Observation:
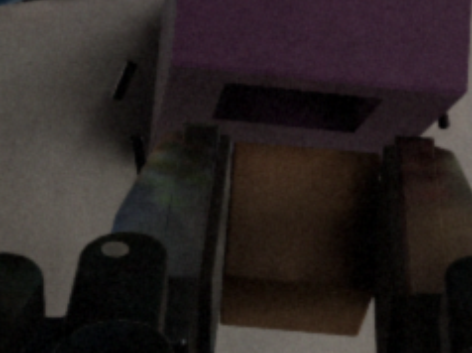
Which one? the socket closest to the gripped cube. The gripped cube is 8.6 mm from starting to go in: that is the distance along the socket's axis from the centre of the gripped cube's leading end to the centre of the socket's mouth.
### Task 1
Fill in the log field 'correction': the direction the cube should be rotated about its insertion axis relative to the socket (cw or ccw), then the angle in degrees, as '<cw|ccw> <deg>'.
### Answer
cw 5
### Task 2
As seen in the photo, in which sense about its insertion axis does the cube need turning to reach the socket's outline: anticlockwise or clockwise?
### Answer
clockwise
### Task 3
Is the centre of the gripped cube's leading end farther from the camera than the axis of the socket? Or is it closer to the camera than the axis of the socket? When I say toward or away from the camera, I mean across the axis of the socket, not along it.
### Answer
farther
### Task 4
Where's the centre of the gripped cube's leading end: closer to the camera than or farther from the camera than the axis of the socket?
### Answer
farther
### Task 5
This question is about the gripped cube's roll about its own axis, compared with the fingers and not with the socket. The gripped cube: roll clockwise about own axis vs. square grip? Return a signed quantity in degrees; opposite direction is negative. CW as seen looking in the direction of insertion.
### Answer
2
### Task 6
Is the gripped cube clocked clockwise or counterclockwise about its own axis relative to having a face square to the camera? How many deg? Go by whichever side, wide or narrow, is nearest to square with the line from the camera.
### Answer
3° clockwise
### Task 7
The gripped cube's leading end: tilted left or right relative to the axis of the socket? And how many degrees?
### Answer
1° left
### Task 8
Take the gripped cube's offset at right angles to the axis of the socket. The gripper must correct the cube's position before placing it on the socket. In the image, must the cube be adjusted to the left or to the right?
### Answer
To the left
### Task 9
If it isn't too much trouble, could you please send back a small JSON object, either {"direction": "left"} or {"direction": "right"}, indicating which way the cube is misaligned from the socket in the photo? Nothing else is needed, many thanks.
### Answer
{"direction": "right"}
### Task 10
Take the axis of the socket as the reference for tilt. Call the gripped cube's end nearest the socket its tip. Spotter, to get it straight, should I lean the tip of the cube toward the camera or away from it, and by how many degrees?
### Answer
Toward the camera, 13°
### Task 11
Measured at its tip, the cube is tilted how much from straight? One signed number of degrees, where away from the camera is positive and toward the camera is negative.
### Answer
+13°
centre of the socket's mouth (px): (293, 109)
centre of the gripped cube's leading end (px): (301, 176)
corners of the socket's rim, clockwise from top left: (225, 82), (383, 98), (354, 133), (211, 118)
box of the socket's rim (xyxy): [211, 82, 383, 133]
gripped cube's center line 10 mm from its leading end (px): (297, 242)
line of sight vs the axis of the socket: 76°
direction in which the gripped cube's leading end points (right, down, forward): [0.09, -0.90, 0.43]
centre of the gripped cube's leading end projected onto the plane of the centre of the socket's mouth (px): (306, 116)
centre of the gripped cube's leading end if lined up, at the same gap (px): (288, 170)
